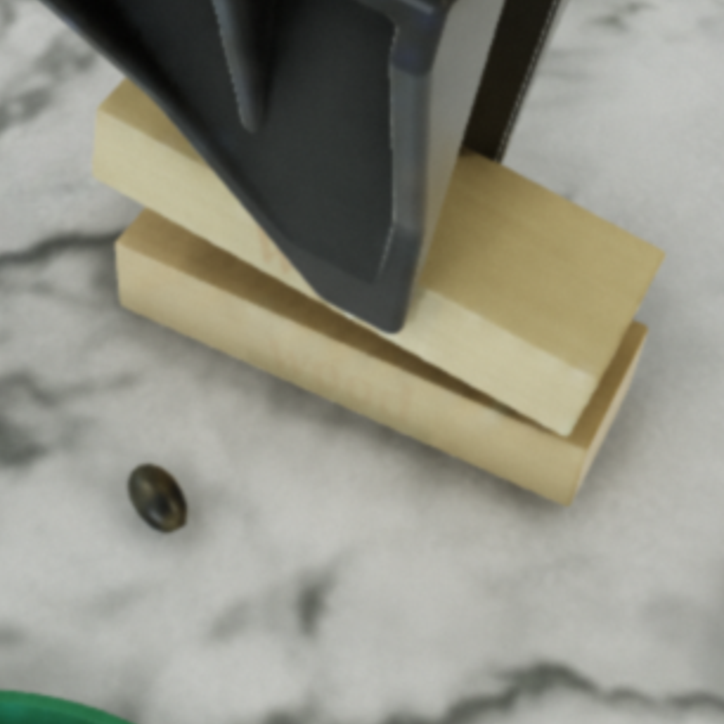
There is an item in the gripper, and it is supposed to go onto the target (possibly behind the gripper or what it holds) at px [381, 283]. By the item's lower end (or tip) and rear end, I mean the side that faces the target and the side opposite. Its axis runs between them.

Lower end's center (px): (366, 245)
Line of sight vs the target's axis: 40°
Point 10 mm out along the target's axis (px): (386, 237)
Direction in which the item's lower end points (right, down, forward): [-0.21, 0.56, 0.80]
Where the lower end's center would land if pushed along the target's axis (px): (362, 283)
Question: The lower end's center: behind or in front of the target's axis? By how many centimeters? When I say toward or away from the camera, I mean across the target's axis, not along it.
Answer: In front, 0.02 cm
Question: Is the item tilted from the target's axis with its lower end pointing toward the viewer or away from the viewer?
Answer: Away
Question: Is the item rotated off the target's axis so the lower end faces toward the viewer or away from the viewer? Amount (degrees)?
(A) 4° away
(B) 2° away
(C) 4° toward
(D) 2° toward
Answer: A
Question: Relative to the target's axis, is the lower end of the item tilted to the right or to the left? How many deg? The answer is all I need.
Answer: Left, 7°
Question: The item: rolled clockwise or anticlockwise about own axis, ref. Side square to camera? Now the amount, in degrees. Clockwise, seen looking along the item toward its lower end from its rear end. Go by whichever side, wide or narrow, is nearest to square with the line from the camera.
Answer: Clockwise, 14°
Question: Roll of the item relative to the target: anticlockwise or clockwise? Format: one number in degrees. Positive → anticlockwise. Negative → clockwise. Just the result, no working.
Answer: 0
